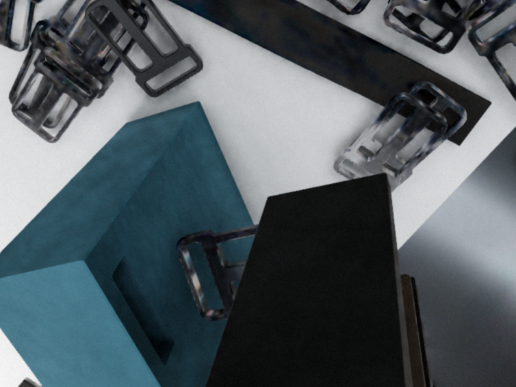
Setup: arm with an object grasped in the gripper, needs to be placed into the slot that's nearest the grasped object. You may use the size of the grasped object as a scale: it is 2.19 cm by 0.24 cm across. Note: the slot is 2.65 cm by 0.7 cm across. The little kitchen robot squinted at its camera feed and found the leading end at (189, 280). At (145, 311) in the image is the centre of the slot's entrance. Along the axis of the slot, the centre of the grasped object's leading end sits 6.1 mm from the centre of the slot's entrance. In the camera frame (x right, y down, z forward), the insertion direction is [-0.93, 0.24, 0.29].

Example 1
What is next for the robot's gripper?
Twist the object 14 degrees counterclockwise, as seen from its back end. Shift the object 5 mm down in the image and 11 mm towards the camera. Then guide it straight in.
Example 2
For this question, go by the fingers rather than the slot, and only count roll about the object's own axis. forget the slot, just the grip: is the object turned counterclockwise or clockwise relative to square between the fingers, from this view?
clockwise
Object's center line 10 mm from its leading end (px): (227, 272)
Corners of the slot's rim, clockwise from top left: (124, 254), (174, 342), (165, 367), (111, 276)
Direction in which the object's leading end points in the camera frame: [-0.92, 0.25, 0.29]
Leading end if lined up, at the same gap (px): (169, 307)
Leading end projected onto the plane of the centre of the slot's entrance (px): (167, 284)
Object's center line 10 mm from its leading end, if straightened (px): (227, 273)
